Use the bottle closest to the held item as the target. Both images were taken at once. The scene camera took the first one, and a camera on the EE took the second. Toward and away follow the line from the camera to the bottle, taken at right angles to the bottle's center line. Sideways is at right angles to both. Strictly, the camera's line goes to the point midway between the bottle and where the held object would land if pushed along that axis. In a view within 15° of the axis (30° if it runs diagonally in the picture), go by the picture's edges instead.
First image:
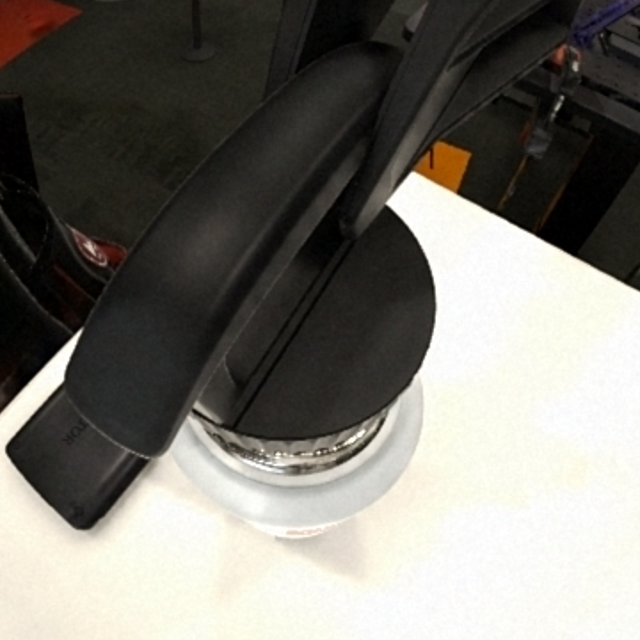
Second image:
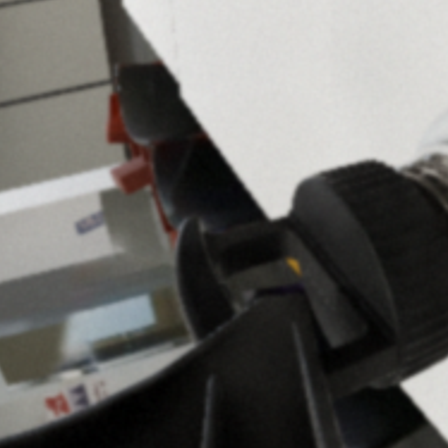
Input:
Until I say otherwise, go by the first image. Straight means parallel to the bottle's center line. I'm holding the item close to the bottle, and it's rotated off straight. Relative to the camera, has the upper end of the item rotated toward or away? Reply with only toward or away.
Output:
toward
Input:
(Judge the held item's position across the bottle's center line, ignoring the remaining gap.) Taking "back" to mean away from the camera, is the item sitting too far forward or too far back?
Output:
too far back
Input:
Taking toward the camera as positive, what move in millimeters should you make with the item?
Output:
4.4 mm
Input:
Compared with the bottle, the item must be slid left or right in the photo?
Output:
Right
